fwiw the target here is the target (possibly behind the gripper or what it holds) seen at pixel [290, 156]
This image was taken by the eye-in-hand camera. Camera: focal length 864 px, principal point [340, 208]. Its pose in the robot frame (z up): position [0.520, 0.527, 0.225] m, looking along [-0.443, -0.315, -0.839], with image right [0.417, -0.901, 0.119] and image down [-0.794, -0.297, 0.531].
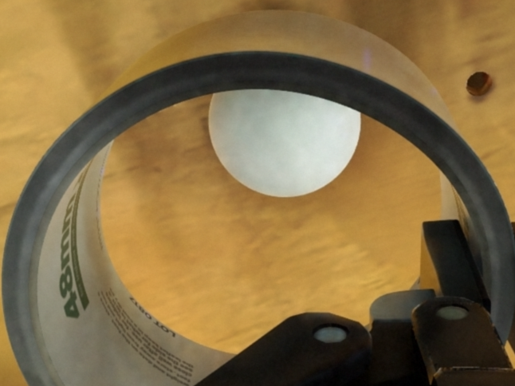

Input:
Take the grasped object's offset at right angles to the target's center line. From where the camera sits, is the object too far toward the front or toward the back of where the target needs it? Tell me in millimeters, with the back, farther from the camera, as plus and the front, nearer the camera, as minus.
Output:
+2.9 mm
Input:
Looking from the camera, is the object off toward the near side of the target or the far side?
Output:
Far side
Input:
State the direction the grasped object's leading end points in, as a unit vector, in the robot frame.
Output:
[-0.15, -0.17, -0.97]
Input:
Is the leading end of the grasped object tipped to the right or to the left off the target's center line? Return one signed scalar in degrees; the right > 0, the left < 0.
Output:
4
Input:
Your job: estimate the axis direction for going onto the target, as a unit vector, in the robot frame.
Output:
[0.00, 0.00, -1.00]
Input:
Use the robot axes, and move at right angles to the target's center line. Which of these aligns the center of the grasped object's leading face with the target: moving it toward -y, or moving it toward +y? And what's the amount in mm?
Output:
-y, 4.2 mm
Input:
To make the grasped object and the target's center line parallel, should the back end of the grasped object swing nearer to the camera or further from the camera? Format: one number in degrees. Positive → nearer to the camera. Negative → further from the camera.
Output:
-12
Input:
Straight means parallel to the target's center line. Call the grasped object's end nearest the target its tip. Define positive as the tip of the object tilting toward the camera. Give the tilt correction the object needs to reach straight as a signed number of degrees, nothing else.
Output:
12
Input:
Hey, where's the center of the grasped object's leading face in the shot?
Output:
[269, 206]
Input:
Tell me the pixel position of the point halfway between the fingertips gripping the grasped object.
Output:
[478, 263]
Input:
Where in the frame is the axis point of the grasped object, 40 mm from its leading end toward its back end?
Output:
[258, 280]
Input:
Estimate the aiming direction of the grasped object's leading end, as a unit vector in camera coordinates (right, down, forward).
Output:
[-0.03, -0.35, 0.94]
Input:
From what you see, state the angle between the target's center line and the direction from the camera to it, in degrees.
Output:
29°
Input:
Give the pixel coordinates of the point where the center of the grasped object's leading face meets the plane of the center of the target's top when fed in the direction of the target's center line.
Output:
[265, 169]
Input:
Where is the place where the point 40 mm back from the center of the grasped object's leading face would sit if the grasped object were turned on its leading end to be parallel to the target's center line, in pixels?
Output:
[279, 317]
